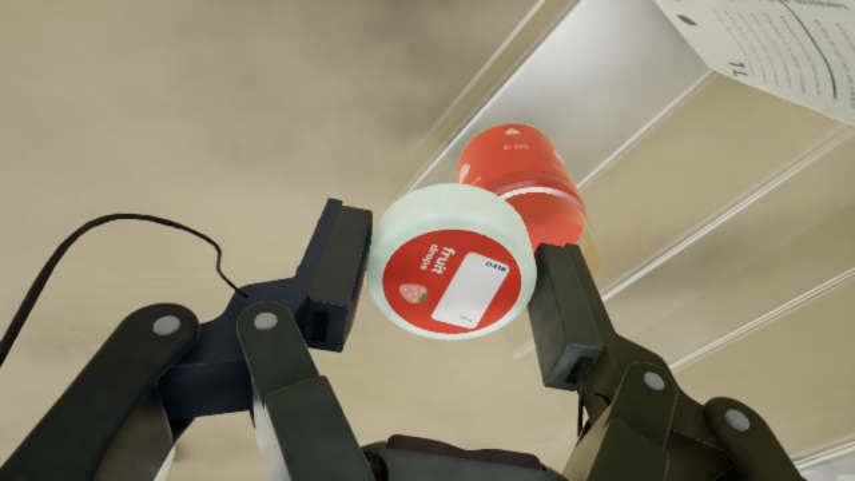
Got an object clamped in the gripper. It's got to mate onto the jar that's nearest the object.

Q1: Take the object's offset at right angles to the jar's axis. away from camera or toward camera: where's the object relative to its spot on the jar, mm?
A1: toward camera, 17 mm
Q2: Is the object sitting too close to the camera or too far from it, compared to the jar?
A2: Too close
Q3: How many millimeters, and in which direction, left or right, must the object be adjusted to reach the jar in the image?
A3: 29 mm, right
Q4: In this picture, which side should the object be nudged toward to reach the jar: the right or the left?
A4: It should be nudged toward the right.
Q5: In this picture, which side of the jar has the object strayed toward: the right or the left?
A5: It has strayed toward the left.
